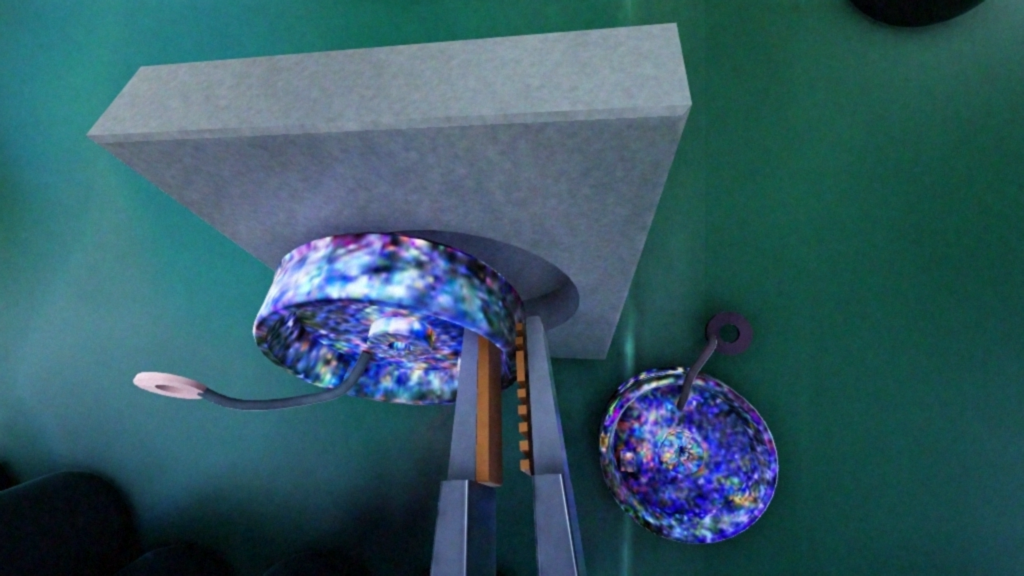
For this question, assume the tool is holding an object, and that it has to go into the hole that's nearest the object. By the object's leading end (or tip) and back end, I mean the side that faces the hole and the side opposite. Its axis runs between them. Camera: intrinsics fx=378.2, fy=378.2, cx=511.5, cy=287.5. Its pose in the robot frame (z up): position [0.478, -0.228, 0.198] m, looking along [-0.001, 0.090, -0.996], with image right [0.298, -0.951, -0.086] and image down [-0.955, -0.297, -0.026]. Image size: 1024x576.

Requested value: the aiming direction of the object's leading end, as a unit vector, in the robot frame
[0.79, 0.27, -0.54]
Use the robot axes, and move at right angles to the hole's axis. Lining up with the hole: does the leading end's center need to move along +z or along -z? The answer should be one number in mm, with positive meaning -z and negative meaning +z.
5.3
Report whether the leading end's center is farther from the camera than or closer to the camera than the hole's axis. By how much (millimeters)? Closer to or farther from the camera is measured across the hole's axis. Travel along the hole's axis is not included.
closer, 1.1 mm
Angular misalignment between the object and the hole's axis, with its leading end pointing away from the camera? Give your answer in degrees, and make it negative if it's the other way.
8.7
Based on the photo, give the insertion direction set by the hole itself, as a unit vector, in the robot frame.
[0.88, 0.23, -0.42]
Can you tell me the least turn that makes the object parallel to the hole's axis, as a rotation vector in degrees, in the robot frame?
[1, -8, -3]
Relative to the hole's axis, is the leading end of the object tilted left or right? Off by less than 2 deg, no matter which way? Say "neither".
neither
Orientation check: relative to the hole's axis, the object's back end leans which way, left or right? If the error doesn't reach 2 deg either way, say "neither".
neither
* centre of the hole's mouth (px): (459, 299)
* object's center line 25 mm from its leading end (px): (392, 382)
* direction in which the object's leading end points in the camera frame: [0.03, -0.82, 0.57]
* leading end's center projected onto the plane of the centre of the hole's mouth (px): (412, 289)
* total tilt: 8.7 deg
